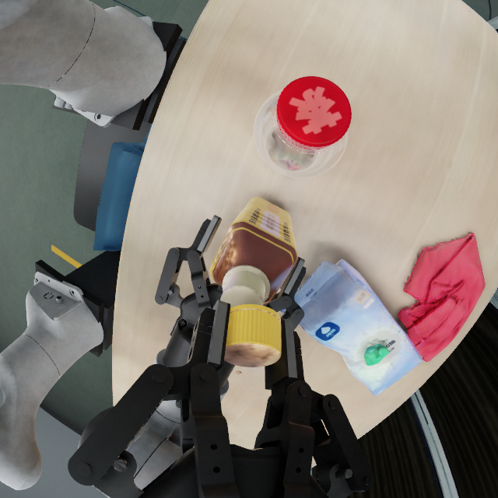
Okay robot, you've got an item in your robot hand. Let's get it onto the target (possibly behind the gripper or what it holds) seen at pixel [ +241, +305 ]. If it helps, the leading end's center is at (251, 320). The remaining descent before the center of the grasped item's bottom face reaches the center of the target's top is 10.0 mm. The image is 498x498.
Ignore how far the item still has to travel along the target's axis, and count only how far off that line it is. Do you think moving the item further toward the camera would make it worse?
No
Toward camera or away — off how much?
1.6 mm away from the camera.
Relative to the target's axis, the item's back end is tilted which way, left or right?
right
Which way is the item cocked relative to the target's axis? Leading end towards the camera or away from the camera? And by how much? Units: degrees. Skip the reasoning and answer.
towards, 21 degrees
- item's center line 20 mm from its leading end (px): (249, 353)
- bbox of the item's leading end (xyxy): [222, 303, 280, 334]
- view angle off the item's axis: 58 degrees
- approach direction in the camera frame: [0.12, -0.34, 0.93]
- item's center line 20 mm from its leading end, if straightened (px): (247, 344)
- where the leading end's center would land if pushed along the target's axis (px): (253, 310)
